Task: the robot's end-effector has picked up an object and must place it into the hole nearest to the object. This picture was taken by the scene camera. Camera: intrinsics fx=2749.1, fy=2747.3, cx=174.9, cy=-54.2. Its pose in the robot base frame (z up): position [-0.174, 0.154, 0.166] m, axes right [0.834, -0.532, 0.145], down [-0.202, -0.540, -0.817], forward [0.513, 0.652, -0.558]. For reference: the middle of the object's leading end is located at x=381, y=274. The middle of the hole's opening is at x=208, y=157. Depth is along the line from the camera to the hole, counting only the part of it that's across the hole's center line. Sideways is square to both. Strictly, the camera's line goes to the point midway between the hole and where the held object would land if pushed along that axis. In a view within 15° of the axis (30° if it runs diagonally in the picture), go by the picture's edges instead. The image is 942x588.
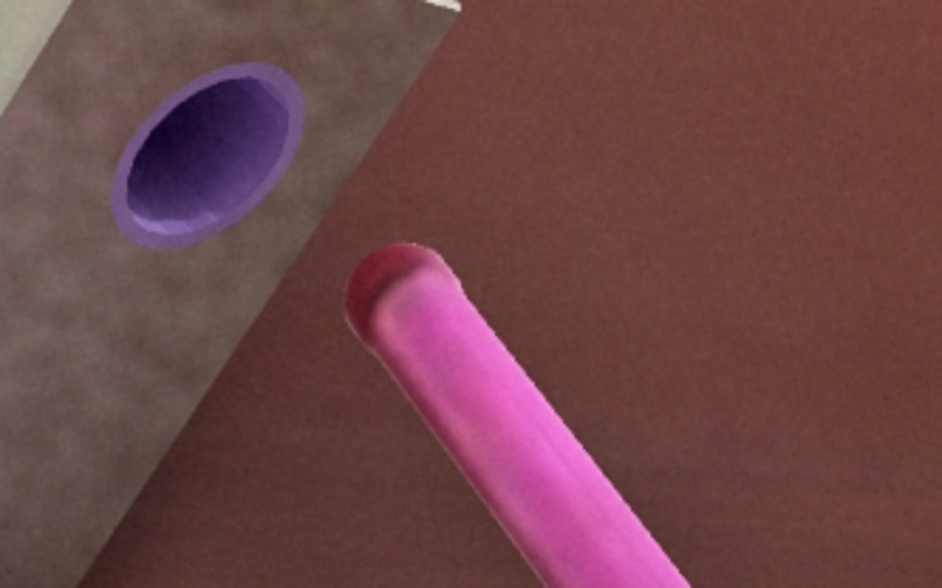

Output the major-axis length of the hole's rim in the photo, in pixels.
192 px
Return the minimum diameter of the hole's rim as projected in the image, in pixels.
116 px
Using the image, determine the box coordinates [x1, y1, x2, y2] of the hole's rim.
[126, 77, 288, 234]
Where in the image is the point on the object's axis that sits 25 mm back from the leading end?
x=588, y=548
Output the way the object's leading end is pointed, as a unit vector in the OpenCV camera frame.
[-0.47, -0.62, 0.63]
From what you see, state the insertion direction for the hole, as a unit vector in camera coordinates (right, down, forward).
[-0.53, -0.54, 0.65]
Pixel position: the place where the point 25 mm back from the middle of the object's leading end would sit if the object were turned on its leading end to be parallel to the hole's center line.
x=613, y=520
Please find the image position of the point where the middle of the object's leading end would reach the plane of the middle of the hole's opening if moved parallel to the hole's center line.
x=278, y=163
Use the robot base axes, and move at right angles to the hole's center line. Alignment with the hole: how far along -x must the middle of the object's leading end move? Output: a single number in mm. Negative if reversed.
6.5
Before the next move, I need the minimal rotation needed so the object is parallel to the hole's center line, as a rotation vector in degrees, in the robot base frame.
[-5, 0, 3]
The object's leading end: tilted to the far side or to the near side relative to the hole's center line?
Near side
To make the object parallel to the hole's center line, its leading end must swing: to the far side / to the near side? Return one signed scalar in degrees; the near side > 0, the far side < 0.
-2
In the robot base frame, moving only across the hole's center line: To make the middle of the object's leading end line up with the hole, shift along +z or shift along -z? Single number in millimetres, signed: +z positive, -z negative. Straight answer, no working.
2.6
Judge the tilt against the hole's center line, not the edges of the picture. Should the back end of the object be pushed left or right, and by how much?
Right, 5°
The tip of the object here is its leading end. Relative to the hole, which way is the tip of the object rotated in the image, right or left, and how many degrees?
Right, 5 degrees
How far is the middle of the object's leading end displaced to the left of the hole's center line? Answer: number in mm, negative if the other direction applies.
-3.3
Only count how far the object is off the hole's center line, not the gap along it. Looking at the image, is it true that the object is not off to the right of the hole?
No
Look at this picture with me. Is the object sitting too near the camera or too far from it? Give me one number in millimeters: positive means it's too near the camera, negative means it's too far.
-6.2 mm
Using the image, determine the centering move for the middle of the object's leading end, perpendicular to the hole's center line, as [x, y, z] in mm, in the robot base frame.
[-6.5, 0.0, 2.6]
